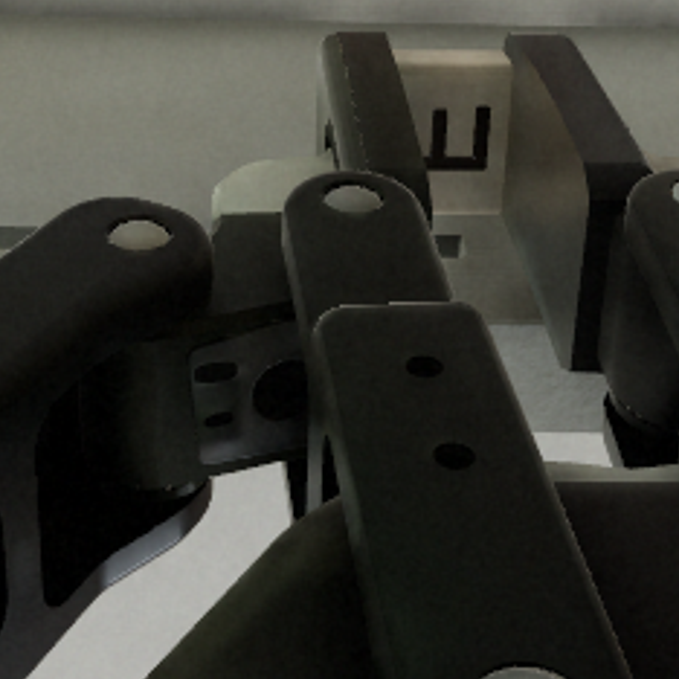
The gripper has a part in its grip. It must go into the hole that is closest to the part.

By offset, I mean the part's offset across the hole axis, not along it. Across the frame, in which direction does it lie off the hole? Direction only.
right
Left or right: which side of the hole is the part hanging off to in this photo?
right
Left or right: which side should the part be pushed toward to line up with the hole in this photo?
left
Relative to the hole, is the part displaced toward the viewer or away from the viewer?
Toward the viewer
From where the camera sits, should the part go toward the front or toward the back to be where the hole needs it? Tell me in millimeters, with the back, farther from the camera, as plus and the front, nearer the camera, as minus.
+4 mm
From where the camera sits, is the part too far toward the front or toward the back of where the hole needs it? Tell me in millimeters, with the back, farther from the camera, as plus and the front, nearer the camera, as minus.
-4 mm
